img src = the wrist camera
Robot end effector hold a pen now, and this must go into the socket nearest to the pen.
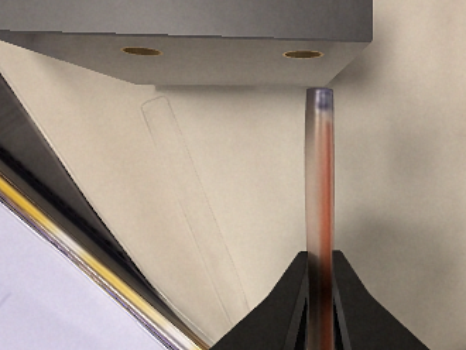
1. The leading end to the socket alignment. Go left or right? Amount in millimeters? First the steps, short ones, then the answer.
Leading end at [319, 90], socket at [303, 54]
Gap along the axis ≈ 10.5 mm
Pushed straight in, it lands at [319, 57]
Its miss has a component of 15.9 px right
Scale that way ≈ 3.05 px/mm
Offset = 15.9 / 3.05 = 5.2 mm
Answer: left, 5.2 mm

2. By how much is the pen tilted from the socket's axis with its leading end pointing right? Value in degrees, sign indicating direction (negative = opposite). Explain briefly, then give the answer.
Leading end at [319, 90]
50 mm back along its center line: [320, 235]
If it were straight, that would be at [322, 231]
The difference has a component of 2.7 px left
At about 2.81 px/mm, that's 2.7 / 2.81 = 1.0 mm
Its tail end leans asin(1.0 / 50) = 1° that way, so its leading end points right
Answer: 1

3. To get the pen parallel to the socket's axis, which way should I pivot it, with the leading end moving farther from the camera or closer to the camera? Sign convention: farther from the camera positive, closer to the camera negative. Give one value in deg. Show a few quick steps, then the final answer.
Leading end at [319, 90]
50 mm back along its center line: [320, 235]
If it were straight, that would be at [322, 231]
The difference has a component of 4.7 px closer to the camera
At about 0.88 px/mm, that's 4.7 / 0.88 = 5.3 mm
Its tail end leans asin(5.3 / 50) = 6° that way, so its leading end points farther from the camera
Answer: -6

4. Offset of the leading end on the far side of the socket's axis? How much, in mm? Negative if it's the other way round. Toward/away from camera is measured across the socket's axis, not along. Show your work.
Leading end at [319, 90], socket at [303, 54]
Gap along the axis ≈ 10.5 mm
Pushed straight in, it lands at [319, 57]
Its miss has a component of 3.0 px farther from the camera
Scale that way ≈ 0.68 px/mm
Offset = 3.0 / 0.68 = 4.4 mm
Answer: 4.4

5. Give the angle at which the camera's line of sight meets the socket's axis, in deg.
78°
